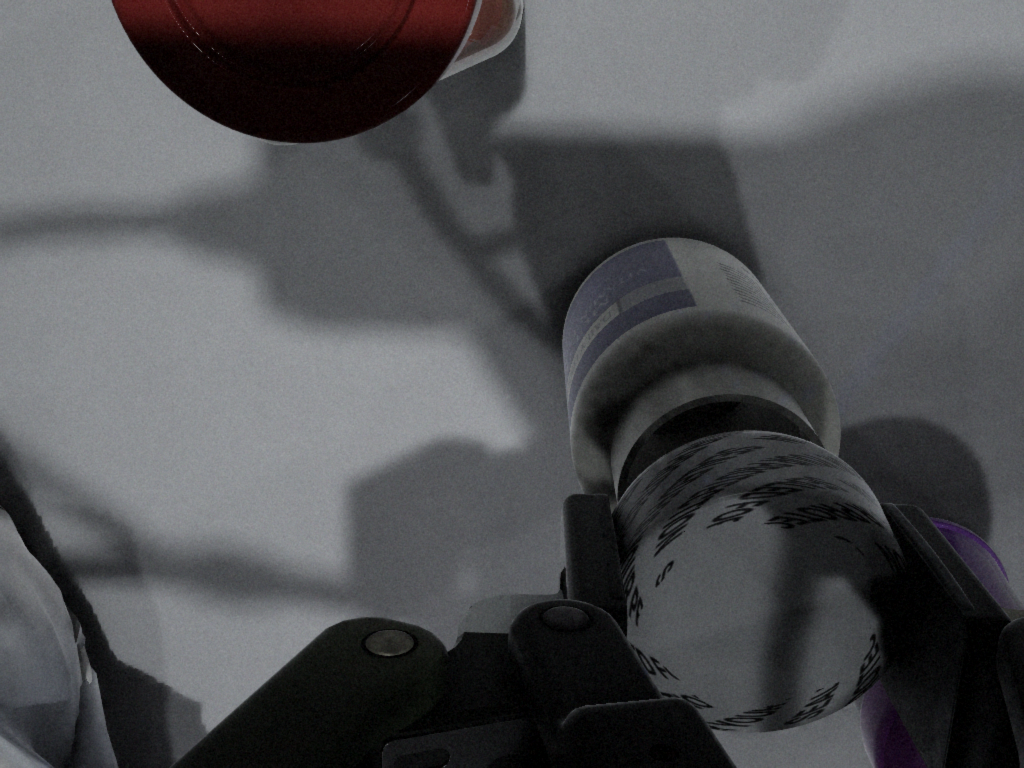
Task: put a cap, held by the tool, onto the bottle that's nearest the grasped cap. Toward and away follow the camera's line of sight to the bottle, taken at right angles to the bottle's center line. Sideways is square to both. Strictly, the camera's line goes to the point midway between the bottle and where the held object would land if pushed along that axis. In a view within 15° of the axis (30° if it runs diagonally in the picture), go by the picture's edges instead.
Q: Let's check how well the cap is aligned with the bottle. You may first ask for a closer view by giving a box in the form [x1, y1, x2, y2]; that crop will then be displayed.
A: [534, 278, 1024, 768]
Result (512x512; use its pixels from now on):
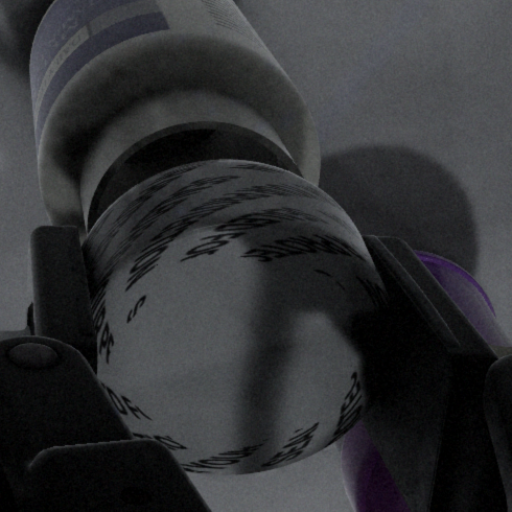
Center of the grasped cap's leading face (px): [215, 282]
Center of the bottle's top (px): [199, 226]
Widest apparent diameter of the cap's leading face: 291 px
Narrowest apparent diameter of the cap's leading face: 238 px
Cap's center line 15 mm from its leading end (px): [233, 350]
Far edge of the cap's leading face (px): [256, 389]
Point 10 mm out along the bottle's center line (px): [210, 256]
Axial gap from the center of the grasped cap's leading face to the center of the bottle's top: 17.0 mm
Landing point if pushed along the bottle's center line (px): [196, 228]
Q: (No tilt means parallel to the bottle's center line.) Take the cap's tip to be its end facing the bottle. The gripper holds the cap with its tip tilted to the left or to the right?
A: The tip is tilted to the right.
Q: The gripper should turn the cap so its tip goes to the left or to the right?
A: So the tip goes to the left.
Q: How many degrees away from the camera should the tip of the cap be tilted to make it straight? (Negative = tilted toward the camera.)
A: 6°
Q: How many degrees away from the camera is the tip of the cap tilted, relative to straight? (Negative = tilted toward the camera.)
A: -6°
